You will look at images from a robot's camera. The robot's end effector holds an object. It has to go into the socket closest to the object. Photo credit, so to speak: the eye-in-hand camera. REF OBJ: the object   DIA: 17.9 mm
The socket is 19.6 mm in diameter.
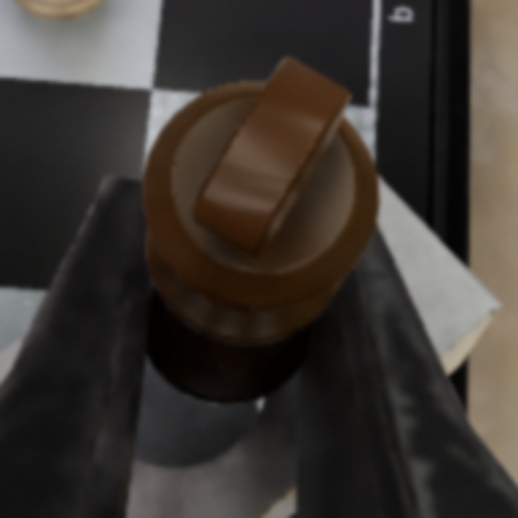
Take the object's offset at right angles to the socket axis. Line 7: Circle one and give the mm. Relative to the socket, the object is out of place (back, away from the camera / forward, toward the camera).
Back, away from the camera, 2.9 mm

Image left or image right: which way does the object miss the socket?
Image right

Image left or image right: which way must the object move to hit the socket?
Image left

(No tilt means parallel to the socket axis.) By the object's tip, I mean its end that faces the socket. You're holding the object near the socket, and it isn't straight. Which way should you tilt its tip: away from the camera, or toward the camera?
toward

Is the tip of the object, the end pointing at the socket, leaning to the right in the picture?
No

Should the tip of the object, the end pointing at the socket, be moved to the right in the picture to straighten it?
Yes
